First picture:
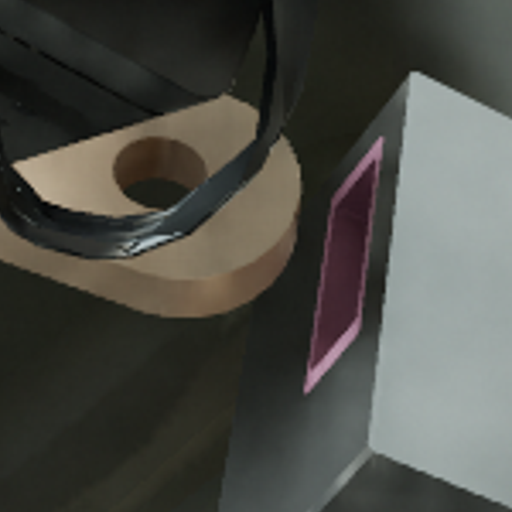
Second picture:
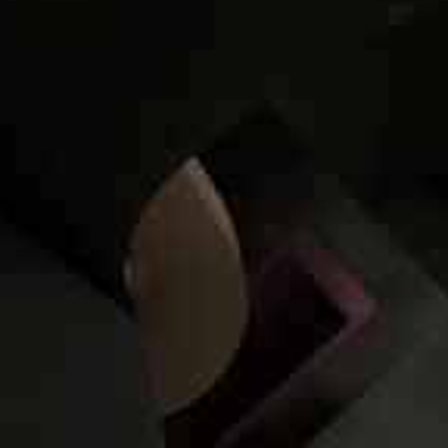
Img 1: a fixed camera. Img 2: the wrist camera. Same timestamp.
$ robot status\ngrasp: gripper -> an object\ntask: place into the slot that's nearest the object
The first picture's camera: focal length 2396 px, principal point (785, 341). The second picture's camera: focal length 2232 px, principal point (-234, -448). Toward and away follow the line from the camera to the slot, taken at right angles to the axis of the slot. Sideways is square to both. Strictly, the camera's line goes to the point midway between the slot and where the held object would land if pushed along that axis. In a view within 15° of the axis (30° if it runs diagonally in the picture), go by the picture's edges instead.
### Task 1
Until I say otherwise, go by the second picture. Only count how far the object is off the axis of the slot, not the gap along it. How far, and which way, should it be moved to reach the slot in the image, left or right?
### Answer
3.4 mm right

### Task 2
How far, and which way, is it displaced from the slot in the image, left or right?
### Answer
3.4 mm left

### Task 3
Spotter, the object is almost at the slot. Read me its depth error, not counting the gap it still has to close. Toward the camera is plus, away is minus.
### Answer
+2.9 mm

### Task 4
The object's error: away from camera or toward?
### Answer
Toward the camera.

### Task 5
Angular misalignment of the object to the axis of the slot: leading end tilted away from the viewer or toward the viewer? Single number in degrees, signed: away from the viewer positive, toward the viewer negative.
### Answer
-19

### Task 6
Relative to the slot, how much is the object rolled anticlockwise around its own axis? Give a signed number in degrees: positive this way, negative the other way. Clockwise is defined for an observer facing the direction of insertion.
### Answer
-16

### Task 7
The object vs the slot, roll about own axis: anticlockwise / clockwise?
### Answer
Clockwise
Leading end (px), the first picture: (293, 235)
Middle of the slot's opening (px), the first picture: (344, 261)
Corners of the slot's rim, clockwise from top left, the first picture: (377, 154), (356, 319), (310, 373), (334, 208)
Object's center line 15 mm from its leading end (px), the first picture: (145, 189)
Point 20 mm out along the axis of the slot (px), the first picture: (163, 179)
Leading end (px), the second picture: (167, 387)
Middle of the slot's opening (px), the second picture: (215, 379)
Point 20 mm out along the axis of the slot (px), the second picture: (100, 257)
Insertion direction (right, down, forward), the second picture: [0.56, 0.67, 0.49]
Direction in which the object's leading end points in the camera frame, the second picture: [0.49, 0.86, 0.15]
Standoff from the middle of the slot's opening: 7.1 mm
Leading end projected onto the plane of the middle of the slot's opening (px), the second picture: (207, 429)
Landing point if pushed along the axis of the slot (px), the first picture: (357, 264)

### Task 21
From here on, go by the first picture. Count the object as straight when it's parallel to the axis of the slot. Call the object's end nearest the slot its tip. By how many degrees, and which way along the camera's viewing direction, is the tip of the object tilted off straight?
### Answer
21° toward the camera

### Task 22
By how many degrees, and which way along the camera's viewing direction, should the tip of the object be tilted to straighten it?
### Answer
21° away from the camera
